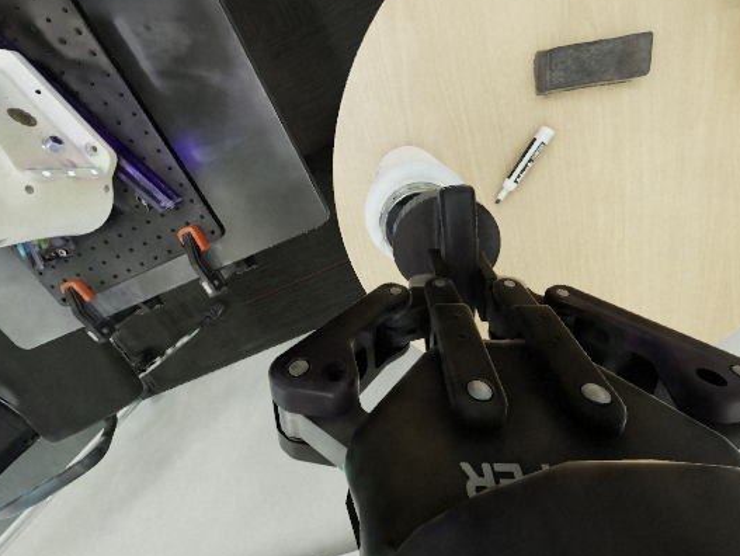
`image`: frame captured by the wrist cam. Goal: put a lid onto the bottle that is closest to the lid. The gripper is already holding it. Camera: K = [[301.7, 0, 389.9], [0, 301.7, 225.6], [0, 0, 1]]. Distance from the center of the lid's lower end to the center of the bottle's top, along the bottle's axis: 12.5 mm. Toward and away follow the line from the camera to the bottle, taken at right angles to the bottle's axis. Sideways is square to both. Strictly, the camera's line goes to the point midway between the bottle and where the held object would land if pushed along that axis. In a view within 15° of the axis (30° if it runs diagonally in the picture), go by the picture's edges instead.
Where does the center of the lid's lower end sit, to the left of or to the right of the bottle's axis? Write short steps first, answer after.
Leading end at [441, 235], bottle at [422, 228]
Gap along the axis ≈ 12.5 mm
Pushed straight on, it lands at [438, 229]
Its miss has a component of 15.3 px right
Scale that way ≈ 1.38 px/mm
Offset = 15.3 / 1.38 = 11.1 mm
=> right
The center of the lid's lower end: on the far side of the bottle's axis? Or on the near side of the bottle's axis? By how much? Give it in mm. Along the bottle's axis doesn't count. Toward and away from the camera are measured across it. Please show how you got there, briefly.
Leading end at [441, 235], bottle at [422, 228]
Gap along the axis ≈ 12.5 mm
Pushed straight on, it lands at [438, 229]
Its miss has a component of 6.6 px to the far side
Scale that way ≈ 1.29 px/mm
Offset = 6.6 / 1.29 = 5.1 mm
=> 5.1 mm to the far side
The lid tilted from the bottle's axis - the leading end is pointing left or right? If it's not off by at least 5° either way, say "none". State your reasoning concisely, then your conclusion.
Leading end at [441, 235]
50 mm back along its center line: [455, 268]
If it were straight, that would be at [455, 267]
The difference has a component of 0.9 px left
At about 1.9 px/mm, that's 0.9 / 1.9 = 0.5 mm
Its back end leans asin(0.5 / 50) = 1° that way, so its leading end points right
=> none
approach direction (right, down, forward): [0.01, -0.31, 0.95]
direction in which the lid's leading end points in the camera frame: [0.01, -0.32, 0.95]
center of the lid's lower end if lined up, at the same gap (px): [423, 234]
